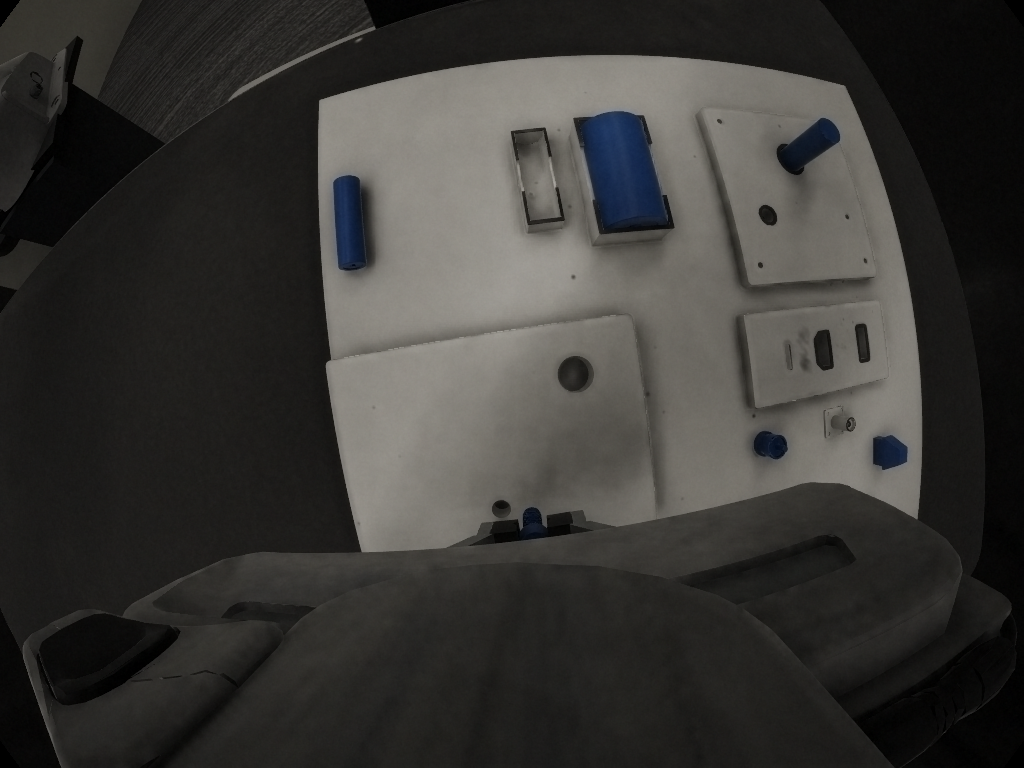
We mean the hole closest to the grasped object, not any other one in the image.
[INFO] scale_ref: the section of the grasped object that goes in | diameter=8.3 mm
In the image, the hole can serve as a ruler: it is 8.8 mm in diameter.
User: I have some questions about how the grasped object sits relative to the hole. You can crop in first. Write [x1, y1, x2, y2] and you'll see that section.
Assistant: [480, 450, 610, 580]
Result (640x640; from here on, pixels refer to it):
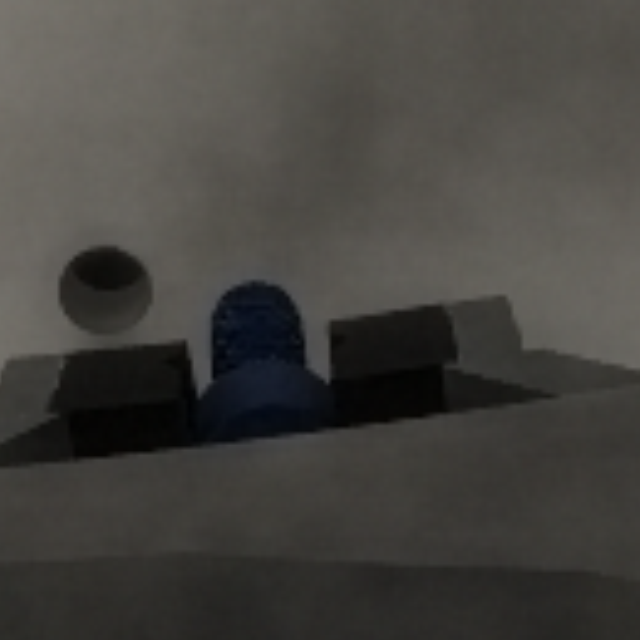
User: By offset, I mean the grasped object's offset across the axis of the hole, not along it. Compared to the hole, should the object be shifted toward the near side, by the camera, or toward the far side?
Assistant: Toward the far side, 1 mm.
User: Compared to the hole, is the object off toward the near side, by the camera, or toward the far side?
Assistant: Toward the near side, 1 mm.
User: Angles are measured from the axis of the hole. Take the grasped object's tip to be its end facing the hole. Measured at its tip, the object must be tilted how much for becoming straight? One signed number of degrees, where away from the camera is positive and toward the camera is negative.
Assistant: +6°
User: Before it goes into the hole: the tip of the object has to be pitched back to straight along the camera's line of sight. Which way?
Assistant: Away from the lens
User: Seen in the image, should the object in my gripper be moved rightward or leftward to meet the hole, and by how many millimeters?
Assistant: Leftward, 14 mm
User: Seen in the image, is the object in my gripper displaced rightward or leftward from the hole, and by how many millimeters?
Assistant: Rightward, 14 mm
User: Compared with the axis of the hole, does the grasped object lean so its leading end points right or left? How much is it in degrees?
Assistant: 0°
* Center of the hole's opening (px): (105, 291)
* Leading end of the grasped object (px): (255, 322)
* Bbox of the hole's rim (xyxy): [60, 248, 150, 334]
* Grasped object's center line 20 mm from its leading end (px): (268, 424)
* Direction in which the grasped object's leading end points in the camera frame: [-0.01, -0.13, 0.99]
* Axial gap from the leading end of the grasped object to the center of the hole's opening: 15 mm
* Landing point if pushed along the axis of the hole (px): (249, 273)
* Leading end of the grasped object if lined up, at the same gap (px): (101, 342)
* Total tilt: 6°
